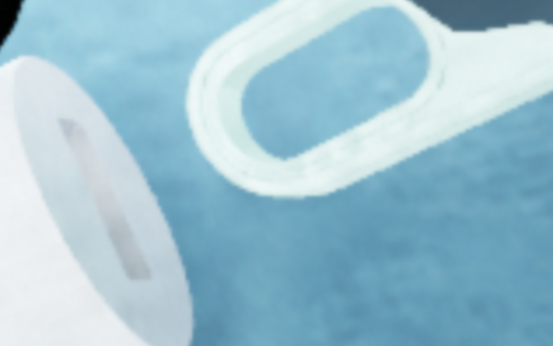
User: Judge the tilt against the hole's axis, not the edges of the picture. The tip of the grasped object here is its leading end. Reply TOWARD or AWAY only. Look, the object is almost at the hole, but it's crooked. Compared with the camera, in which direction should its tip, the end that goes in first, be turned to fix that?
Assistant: TOWARD
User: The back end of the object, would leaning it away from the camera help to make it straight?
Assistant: Yes
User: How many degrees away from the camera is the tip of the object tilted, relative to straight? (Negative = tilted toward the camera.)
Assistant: 9°
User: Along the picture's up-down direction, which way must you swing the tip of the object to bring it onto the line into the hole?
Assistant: Upward
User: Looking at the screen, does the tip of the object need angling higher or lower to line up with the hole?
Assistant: Higher
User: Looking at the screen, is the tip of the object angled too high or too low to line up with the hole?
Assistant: Too low
